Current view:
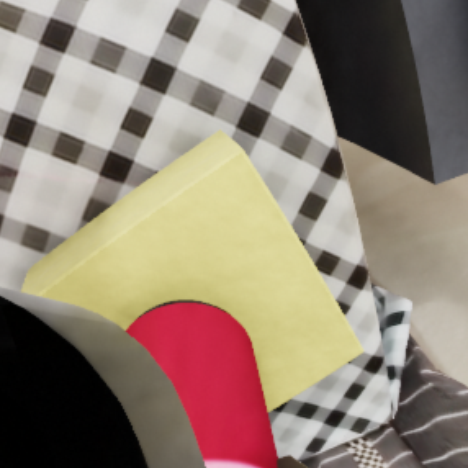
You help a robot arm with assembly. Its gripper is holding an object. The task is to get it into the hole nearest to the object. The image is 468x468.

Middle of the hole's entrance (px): (183,357)
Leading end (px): (182,350)
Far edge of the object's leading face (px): (192,394)
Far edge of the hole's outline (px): (193,404)
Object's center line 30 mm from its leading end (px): (189,404)
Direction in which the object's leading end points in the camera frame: [-0.12, -0.47, 0.87]
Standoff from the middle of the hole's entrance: 6.8 mm
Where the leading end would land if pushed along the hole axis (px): (180,340)
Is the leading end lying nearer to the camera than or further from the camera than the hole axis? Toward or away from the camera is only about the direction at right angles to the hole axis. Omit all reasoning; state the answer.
Nearer
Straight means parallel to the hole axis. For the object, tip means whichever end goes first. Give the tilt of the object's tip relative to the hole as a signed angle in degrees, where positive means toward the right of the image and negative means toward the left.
+3.1°
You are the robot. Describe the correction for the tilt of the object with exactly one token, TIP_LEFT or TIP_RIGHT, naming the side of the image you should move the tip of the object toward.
TIP_LEFT
